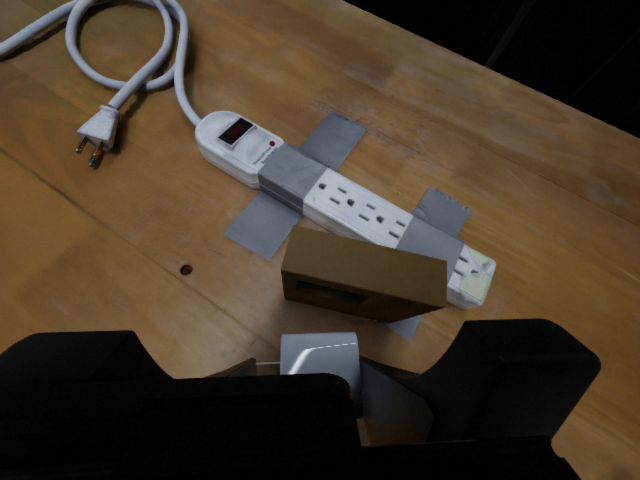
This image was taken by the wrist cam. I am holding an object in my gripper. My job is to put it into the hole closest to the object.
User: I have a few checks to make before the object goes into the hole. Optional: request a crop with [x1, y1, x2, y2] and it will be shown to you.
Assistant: [250, 240, 390, 380]
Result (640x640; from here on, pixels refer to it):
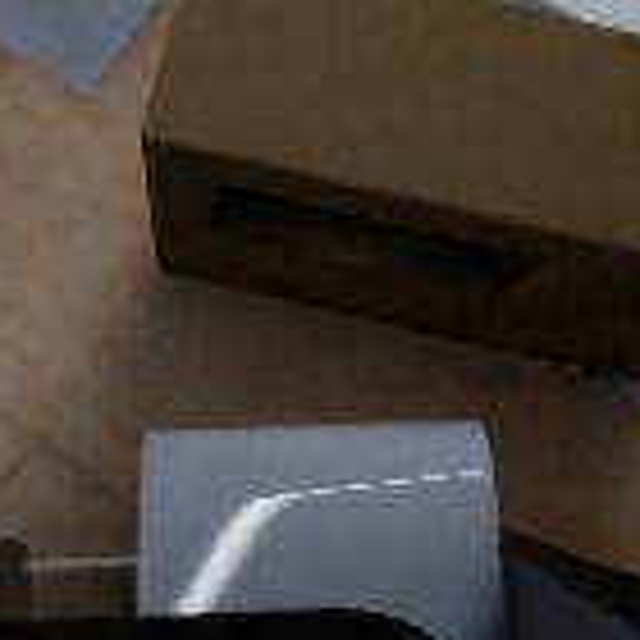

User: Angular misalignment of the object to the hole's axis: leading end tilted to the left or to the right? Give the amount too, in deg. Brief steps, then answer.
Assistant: Leading end at (311, 427)
10 mm back along its center line: (314, 512)
If it were straight, that would be at (295, 510)
The difference has a component of 19.0 px to the right
At about 7.96 px/mm, that's 19.0 / 7.96 = 2.4 mm
Its tail end leans asin(2.4 / 10) = 14° that way, so its leading end points to the left
Final answer: 14° left

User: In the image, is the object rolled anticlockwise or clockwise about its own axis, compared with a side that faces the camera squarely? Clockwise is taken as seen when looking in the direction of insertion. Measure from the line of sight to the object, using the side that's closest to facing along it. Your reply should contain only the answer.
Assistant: clockwise

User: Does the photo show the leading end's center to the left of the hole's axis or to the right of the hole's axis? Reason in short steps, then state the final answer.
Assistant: Leading end at (311, 427), hole at (365, 244)
Gap along the axis ≈ 23.5 mm
Pushed straight in, it lands at (347, 250)
Its miss has a component of 16.8 px to the left
Scale that way ≈ 7.41 px/mm
Offset = 16.8 / 7.41 = 2.3 mm
Final answer: left

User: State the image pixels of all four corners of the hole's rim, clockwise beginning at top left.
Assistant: (213, 181), (548, 259), (494, 297), (209, 231)

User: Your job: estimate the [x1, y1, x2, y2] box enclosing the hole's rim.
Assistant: [209, 181, 548, 297]

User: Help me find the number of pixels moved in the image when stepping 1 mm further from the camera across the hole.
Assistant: 1.7

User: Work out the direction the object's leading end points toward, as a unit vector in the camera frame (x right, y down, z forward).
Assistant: [-0.04, -0.92, 0.40]

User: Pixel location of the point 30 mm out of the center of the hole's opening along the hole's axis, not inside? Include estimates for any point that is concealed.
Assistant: (319, 482)
